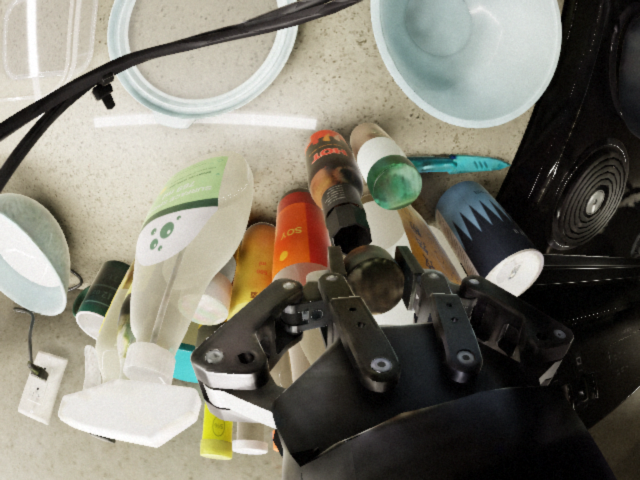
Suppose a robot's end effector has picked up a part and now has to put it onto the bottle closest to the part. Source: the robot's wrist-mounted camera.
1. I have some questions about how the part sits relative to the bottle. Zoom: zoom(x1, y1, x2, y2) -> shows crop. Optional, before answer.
zoom(300, 190, 450, 340)
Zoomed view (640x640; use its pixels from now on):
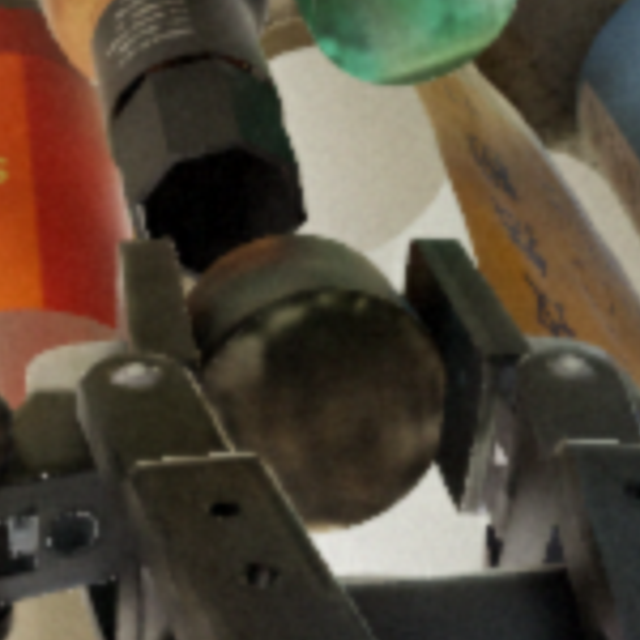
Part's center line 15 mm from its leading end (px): [308, 390]
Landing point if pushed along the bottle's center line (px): [256, 231]
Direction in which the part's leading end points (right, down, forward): [-0.01, -0.26, 0.96]

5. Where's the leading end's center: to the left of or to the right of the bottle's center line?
Right

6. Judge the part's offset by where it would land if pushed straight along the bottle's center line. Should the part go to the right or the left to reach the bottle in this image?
The left
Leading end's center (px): [289, 348]
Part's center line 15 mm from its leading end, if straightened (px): [311, 429]

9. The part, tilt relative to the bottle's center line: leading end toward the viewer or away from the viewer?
Away

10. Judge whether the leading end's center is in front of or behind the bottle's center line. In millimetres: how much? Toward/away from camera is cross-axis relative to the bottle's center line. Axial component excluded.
5.7 mm behind

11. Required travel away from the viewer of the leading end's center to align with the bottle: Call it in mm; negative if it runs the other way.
-5.7
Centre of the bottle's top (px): [219, 212]
